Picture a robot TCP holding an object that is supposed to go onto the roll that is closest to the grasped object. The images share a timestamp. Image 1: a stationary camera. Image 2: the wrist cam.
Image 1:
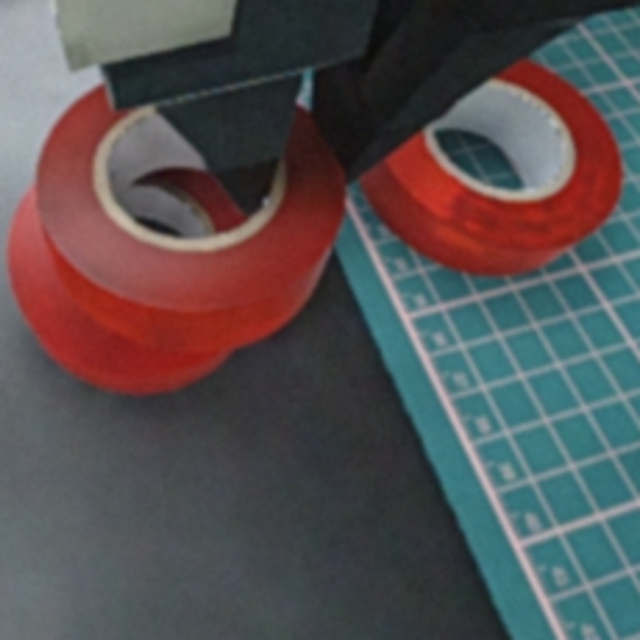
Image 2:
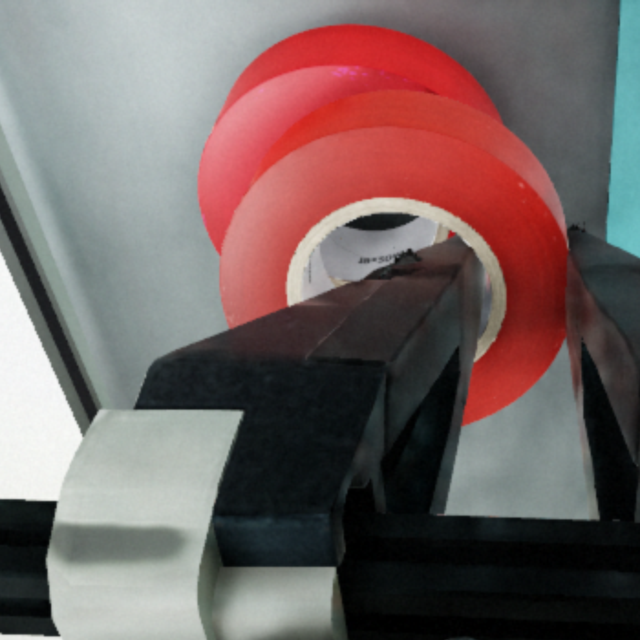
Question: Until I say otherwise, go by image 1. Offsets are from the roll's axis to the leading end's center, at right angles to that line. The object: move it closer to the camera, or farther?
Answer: Closer

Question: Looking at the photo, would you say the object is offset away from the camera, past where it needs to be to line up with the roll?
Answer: Yes

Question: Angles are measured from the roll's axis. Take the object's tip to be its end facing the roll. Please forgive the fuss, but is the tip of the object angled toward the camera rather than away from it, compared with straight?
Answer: Yes

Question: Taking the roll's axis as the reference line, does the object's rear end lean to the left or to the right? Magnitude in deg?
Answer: 2 degrees left

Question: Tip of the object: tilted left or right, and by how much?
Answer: Right by 2°

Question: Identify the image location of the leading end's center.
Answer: x=186, y=223

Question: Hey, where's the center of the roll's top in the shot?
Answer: x=138, y=242

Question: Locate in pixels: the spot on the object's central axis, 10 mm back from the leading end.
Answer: x=188, y=195

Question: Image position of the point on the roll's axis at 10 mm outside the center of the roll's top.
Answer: x=138, y=222

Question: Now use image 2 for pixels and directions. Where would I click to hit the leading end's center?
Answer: x=406, y=247

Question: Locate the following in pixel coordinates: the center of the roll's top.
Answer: x=355, y=215

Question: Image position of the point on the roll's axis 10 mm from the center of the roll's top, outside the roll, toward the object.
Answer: x=349, y=245

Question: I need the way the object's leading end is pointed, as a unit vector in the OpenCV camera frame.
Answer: [-0.01, -0.54, 0.84]

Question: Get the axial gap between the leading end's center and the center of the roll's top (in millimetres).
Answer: 8.3

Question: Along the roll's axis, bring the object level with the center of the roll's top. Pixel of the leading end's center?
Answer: x=409, y=222

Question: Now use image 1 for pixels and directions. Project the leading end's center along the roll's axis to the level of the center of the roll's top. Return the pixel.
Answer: x=183, y=239

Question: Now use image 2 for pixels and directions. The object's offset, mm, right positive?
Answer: 10.3 mm

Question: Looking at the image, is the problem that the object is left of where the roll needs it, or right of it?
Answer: It's right of it.
